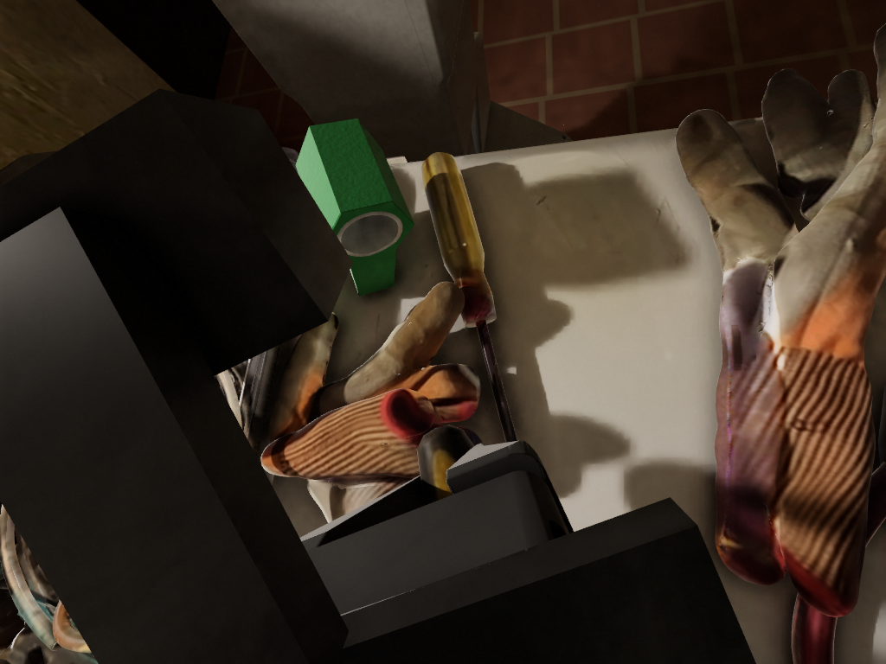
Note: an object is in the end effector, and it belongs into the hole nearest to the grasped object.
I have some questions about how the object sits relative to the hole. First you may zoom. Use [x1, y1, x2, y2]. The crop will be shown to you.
[280, 170, 620, 510]
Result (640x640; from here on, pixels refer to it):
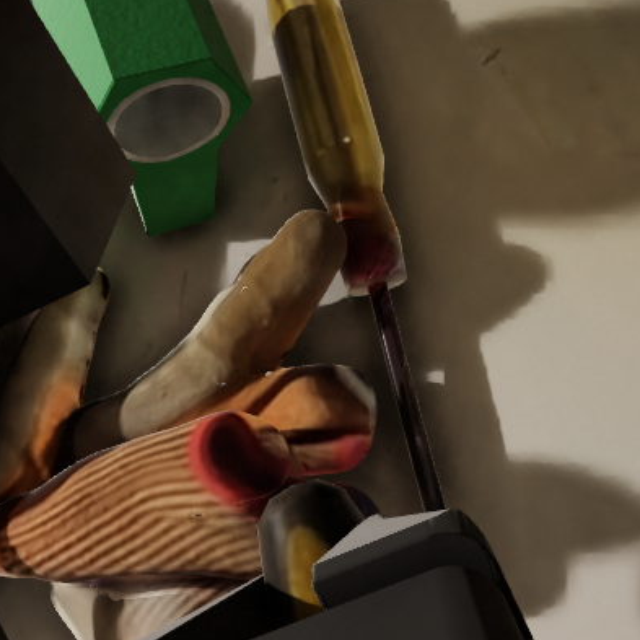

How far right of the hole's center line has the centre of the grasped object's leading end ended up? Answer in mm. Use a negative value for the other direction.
-3.6

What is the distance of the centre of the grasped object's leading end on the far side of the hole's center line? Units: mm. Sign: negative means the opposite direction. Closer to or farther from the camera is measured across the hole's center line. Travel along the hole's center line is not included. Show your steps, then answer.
Leading end at (292, 485), hole at (169, 123)
Gap along the axis ≈ 99.1 mm
Pushed straight in, it lands at (161, 139)
Its miss has a component of 12.3 px away from the camera
Scale that way ≈ 2.22 px/mm
Offset = 12.3 / 2.22 = 5.5 mm
So: 5.5

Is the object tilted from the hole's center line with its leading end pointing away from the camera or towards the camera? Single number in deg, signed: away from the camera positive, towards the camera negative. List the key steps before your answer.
If it were straight, the object would be seen about 87° from end-on
It's seen about 87° from end-on
Its rear end leans 87 - 87 = 0°
So: 0
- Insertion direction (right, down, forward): [-0.37, -0.88, 0.29]
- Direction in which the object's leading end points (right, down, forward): [-0.38, -0.87, 0.30]
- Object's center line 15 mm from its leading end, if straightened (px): (316, 549)
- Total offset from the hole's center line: 6.6 mm
